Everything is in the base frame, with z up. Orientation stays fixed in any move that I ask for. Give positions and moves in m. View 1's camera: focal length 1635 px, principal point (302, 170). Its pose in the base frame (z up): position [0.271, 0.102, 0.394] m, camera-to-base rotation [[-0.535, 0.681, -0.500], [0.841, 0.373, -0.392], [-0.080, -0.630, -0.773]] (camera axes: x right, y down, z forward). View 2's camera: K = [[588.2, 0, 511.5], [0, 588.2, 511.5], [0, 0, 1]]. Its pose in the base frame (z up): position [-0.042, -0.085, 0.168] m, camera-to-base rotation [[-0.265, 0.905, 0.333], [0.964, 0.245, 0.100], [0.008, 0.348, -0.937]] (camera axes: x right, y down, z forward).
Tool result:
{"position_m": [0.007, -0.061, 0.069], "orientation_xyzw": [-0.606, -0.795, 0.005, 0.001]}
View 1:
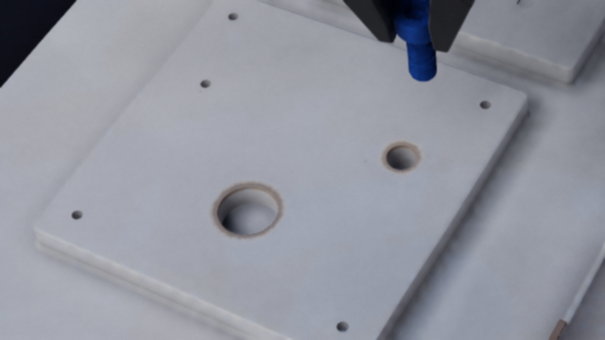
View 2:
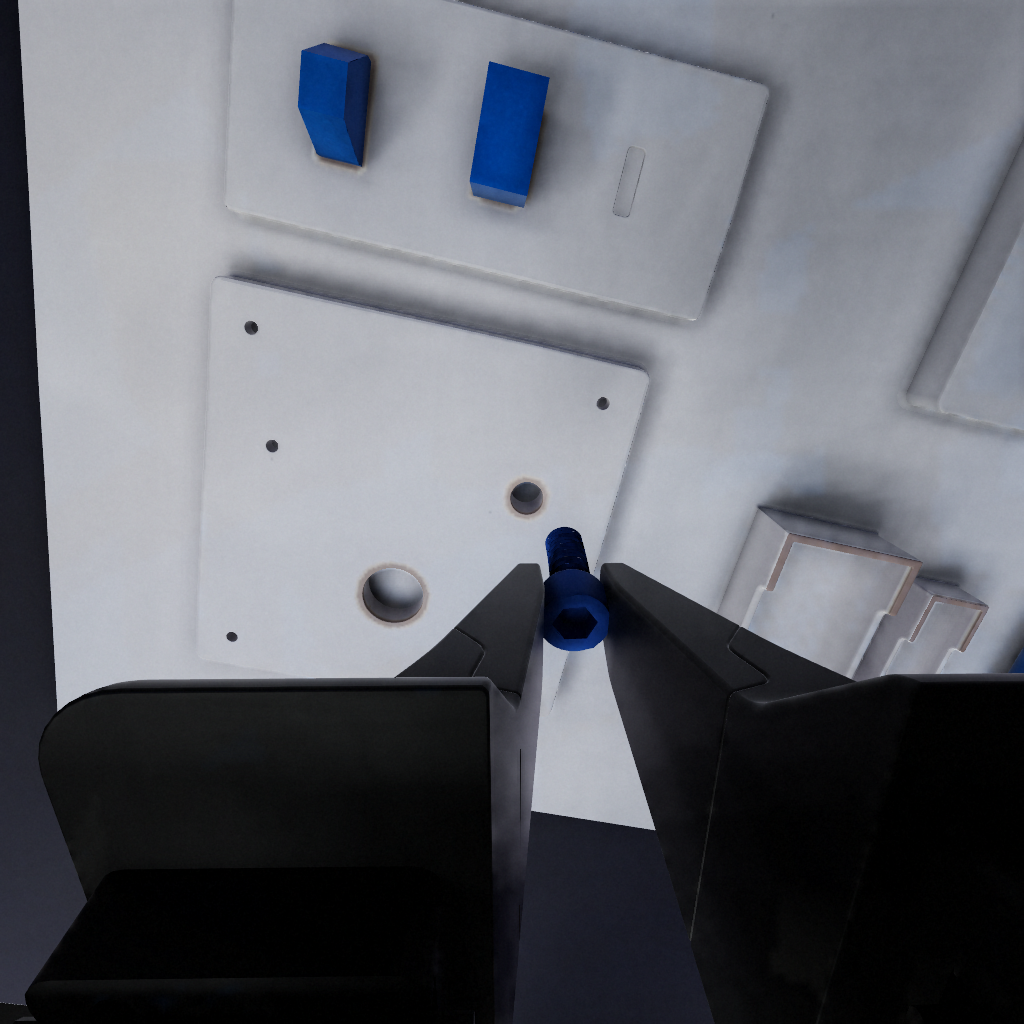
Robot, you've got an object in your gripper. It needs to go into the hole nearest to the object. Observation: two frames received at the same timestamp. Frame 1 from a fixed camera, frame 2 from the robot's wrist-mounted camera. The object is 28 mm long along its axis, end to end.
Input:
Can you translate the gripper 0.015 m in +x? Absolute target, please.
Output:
[0.022, -0.061, 0.069]
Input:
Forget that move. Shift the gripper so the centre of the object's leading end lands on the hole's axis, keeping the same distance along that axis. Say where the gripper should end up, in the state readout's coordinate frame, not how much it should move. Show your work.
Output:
Now at [0.007, -0.061, 0.069]
Move by [0.005, -0.006, 0.000]
x: 0.007 + 0.005 = 0.012
y: -0.061 - 0.006 = -0.067
z: 0.069 + 0.000 = 0.069
=> [0.012, -0.067, 0.069]
